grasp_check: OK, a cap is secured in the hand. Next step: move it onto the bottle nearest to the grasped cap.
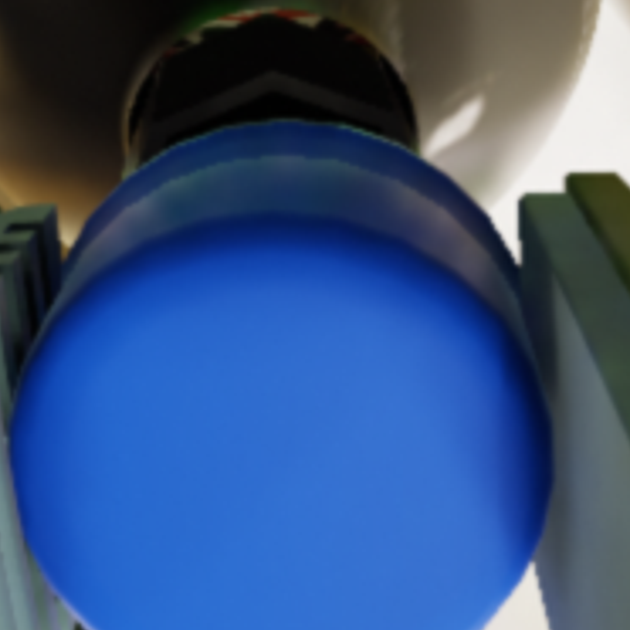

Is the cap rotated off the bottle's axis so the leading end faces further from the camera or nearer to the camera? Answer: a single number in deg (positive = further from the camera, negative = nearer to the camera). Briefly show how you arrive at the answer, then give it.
If it were straight, the cap would be seen about 32° from end-on
It's seen about 22° from end-on
Its tail end leans 32 - 22 = 10° nearer to the camera, so its leading end points further from the camera
Final answer: 10
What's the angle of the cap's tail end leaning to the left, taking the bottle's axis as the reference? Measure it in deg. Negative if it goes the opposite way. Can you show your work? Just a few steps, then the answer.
Leading end at (290, 360)
10 mm back along its center line: (284, 426)
If it were straight, that would be at (298, 450)
The difference has a component of 11.8 px to the left
At about 17.32 px/mm, that's 11.8 / 17.32 = 0.7 mm
Its tail end leans asin(0.7 / 10) = 4° that way, so its leading end points to the right
Final answer: 4
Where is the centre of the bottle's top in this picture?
(278, 228)
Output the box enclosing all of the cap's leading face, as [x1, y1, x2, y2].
[49, 120, 532, 570]
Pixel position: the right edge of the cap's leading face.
(535, 345)
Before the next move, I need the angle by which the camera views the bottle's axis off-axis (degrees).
26
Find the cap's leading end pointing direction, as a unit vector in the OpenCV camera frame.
[-0.02, -0.33, 0.94]
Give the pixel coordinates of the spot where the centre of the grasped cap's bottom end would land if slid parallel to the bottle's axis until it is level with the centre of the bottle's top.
(279, 229)
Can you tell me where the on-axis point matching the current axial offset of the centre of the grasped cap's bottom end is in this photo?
(289, 360)
